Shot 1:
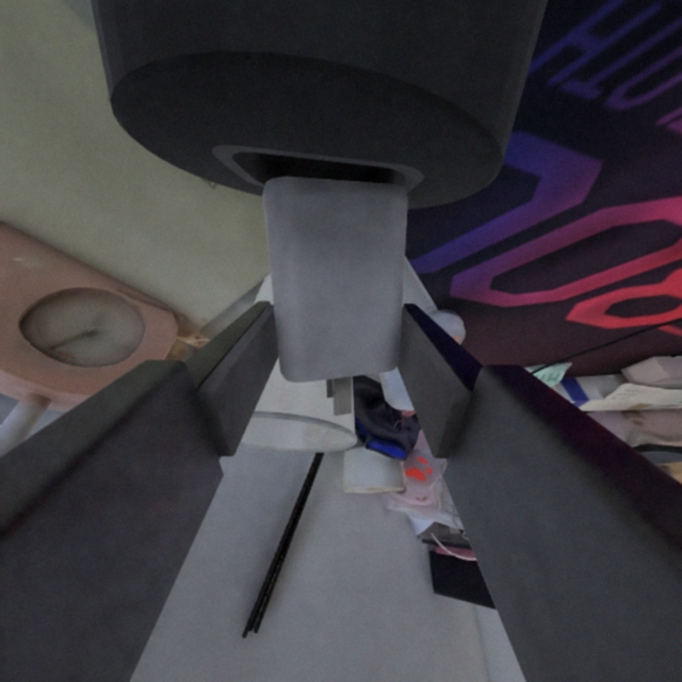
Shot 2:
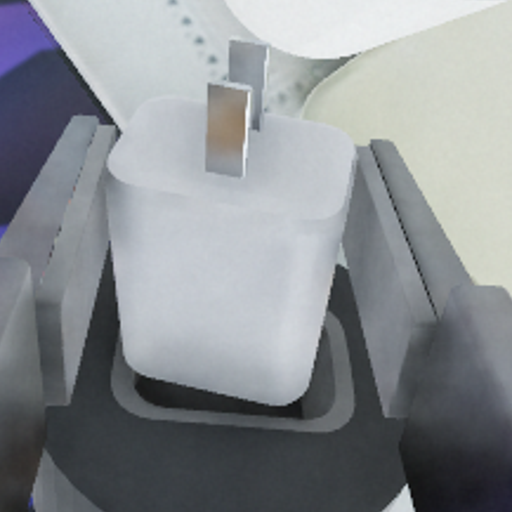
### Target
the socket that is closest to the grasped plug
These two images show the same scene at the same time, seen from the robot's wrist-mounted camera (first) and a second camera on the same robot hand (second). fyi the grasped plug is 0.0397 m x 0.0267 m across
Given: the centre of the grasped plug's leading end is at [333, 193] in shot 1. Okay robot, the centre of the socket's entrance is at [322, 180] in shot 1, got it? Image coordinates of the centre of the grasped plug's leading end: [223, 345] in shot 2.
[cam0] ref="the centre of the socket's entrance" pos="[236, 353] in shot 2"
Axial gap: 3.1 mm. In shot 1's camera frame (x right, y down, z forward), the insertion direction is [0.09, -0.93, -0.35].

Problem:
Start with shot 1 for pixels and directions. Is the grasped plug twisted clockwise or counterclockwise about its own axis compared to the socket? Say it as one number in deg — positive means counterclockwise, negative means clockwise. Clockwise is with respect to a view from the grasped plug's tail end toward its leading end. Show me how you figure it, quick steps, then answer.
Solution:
Across its leading end, its midline runs from [265, 189] to [393, 197]
Matched to the socket, that would run from [268, 194] to [398, 192]
So it's rolled about 13° clockwise
Answer: -13

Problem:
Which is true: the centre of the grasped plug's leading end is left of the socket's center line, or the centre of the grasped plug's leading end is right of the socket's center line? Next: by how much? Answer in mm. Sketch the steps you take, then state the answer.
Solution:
Leading end at [333, 193], socket at [322, 180]
Gap along the axis ≈ 3.1 mm
Pushed straight in, it lands at [334, 180]
Its miss has a component of 11.5 px right
Scale that way ≈ 3.47 px/mm
Offset = 11.5 / 3.47 = 3.3 mm
Answer: Right, 3.3 mm

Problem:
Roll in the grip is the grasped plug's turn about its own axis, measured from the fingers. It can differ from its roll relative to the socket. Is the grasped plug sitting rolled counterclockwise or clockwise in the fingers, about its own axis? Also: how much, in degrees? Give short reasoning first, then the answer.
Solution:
Across its leading end, its midline runs from [265, 189] to [393, 197]
Square in the fingers, that would run from [268, 194] to [398, 192]
So it's rolled about 14° clockwise
Answer: Clockwise, 14°

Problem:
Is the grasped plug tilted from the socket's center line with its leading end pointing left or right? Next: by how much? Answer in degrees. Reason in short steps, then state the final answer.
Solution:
Leading end at [333, 193]
50 mm back along its center line: [337, 353]
If it were straight, that would be at [322, 349]
The difference has a component of 14.5 px right
At about 2.77 px/mm, that's 14.5 / 2.77 = 5.2 mm
Its tail end leans asin(5.2 / 50) = 6° that way, so its leading end points left
Answer: Left, 6°

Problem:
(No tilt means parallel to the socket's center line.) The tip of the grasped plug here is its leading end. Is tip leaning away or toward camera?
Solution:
away

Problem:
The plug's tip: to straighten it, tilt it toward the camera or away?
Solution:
Toward, by 5°.

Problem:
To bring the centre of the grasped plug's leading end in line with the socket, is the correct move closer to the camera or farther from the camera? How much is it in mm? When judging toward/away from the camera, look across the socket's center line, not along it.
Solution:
Farther, 0.7 mm

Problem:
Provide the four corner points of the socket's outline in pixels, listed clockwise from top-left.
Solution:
[219, 148], [414, 170], [387, 199], [262, 186]

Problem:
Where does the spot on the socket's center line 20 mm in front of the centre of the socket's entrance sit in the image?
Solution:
[318, 253]

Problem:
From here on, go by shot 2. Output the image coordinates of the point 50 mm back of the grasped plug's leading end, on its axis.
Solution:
[234, 168]

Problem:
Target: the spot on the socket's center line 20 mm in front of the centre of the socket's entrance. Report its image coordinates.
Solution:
[251, 291]

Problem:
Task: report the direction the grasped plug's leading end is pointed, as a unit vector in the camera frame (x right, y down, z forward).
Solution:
[-0.08, 0.70, 0.71]

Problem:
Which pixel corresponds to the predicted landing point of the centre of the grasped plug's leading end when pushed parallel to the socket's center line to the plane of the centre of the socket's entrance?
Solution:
[221, 354]
